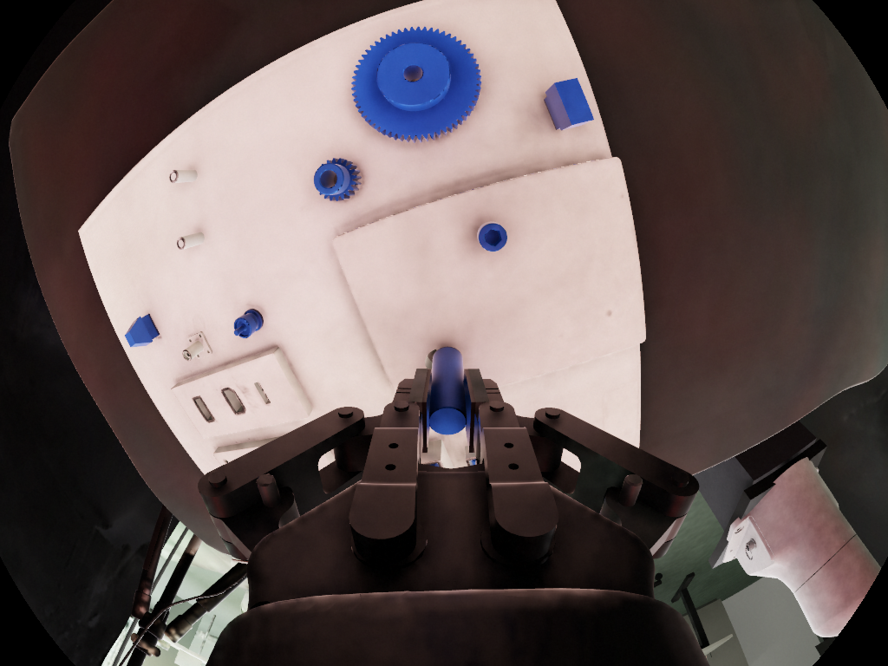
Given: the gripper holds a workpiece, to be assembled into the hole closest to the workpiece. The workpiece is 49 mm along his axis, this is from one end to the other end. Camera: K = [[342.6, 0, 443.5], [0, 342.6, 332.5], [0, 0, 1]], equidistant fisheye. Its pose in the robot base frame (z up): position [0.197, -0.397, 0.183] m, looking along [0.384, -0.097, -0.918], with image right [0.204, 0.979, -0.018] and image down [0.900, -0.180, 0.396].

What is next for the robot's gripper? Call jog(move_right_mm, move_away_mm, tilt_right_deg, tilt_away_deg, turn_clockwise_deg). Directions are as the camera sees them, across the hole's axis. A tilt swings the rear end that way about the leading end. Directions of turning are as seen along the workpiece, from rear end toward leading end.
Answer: jog(-3.5, 3.7, -1, -4, 0)
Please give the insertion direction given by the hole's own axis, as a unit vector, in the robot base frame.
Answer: [0.00, 0.00, -1.00]
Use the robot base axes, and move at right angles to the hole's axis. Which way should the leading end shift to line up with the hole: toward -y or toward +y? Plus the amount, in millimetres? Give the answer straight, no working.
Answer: -y, 4.3 mm
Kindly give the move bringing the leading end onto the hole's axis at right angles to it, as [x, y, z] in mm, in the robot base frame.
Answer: [2.8, -4.3, 0.0]
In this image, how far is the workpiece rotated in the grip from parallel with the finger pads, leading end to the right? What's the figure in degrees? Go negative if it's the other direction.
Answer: 1
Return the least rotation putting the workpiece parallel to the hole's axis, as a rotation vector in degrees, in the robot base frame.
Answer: [0, -4, 0]
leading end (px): [447, 359]
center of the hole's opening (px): [440, 363]
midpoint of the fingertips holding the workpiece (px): [447, 394]
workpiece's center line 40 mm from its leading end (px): [447, 407]
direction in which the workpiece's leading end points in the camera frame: [0.01, -0.46, 0.89]
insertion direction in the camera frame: [0.02, -0.40, 0.92]
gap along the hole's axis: 2.3 mm
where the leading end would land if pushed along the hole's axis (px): [447, 357]
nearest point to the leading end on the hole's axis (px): [440, 365]
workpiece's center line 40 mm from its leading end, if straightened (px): [446, 402]
